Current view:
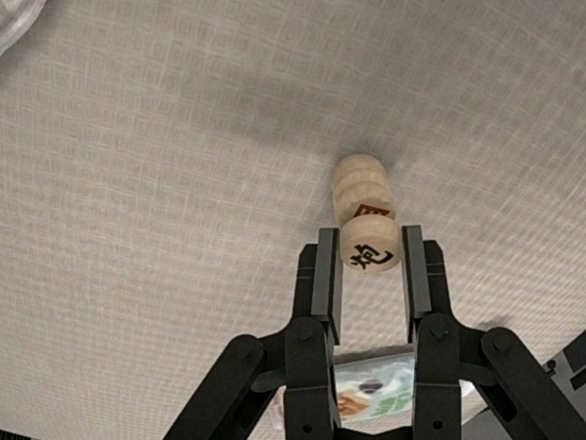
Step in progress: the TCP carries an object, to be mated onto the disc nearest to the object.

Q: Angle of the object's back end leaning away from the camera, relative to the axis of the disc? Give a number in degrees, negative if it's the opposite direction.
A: 1
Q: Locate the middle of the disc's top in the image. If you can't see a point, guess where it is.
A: (367, 219)
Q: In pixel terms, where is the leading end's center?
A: (371, 233)
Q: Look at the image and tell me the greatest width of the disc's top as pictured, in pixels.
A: 59
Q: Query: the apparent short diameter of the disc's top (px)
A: 41
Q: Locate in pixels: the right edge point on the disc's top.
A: (396, 212)
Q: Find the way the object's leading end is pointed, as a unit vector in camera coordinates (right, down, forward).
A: [-0.05, -0.73, 0.69]
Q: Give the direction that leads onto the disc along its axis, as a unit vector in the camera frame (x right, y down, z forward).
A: [-0.22, -0.68, 0.70]
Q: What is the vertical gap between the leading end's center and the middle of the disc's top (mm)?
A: 7
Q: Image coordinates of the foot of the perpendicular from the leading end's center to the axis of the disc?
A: (370, 233)
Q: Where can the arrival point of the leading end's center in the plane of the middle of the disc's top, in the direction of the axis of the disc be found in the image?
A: (368, 220)
